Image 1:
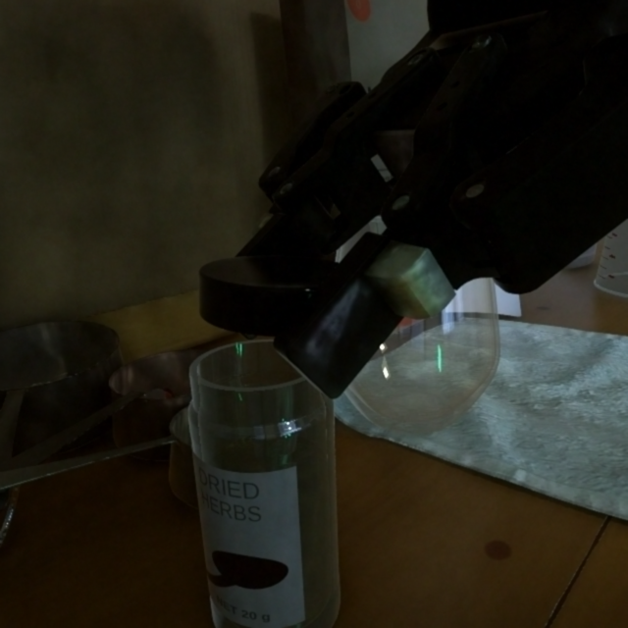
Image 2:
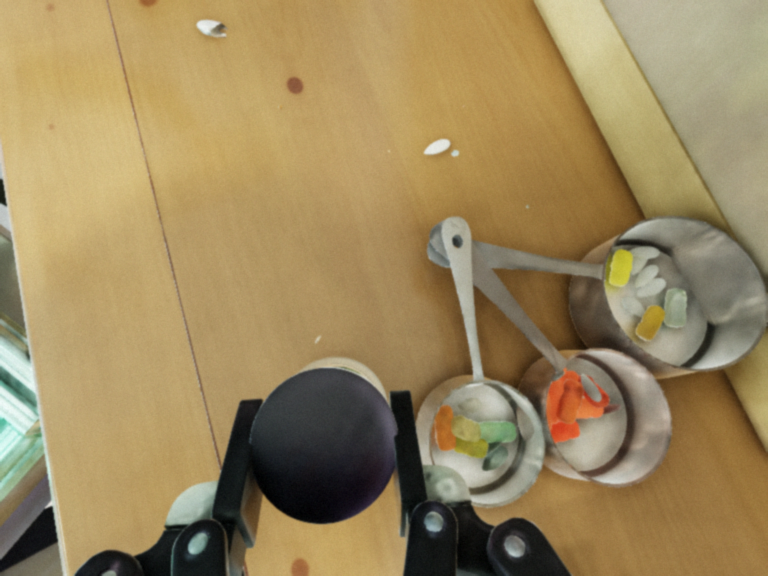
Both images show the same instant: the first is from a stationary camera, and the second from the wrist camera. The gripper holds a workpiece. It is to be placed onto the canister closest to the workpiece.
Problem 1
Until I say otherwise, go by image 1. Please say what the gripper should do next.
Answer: Tilt the workpiece's tail end 5° left, pivoting on its leading end. Shift the workpiece 6.9 mm left and 1.5 mm towards the camera. Then push it straight on.
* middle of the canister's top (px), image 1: (258, 362)
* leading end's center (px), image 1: (279, 311)
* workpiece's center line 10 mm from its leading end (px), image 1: (280, 276)
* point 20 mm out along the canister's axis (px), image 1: (253, 293)
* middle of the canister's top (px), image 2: (333, 411)
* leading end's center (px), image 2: (327, 436)
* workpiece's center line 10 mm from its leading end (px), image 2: (325, 442)
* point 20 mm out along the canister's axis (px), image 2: (331, 414)
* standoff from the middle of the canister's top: 13.9 mm
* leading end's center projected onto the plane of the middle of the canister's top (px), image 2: (329, 432)
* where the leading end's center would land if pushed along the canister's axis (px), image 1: (282, 358)
